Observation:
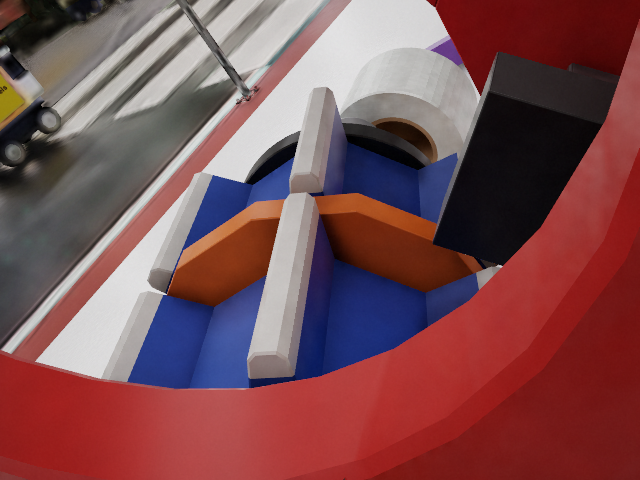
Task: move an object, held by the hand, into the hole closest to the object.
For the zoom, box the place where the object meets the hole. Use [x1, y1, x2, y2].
[150, 60, 480, 390]
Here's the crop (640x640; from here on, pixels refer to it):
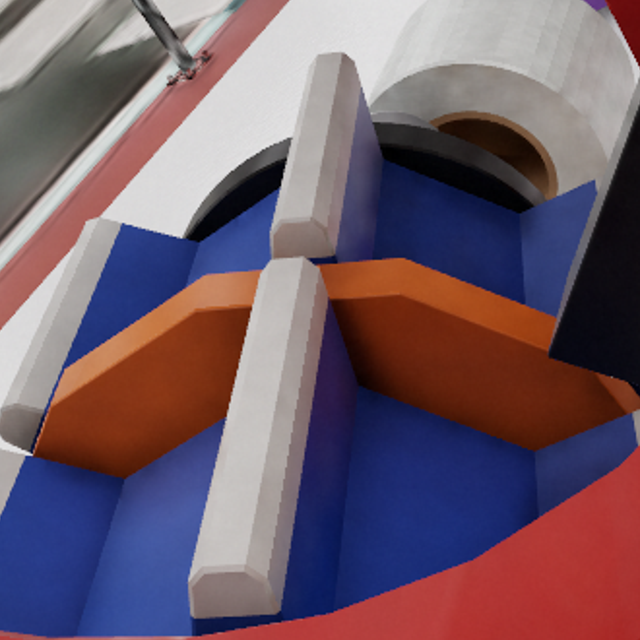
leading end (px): (391, 165)
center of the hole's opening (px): (478, 179)
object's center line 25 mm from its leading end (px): (383, 250)
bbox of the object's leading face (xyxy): [328, 106, 454, 220]
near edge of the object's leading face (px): (410, 109)
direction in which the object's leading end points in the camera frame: [0.08, -0.55, 0.83]
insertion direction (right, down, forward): [0.27, -0.65, 0.71]
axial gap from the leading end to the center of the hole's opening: 4 mm
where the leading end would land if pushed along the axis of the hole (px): (398, 149)
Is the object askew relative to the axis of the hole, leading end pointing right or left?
left
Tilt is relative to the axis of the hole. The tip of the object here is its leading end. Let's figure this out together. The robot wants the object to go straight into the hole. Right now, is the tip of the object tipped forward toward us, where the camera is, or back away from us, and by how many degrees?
Back away from us, 12 degrees.
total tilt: 15 deg
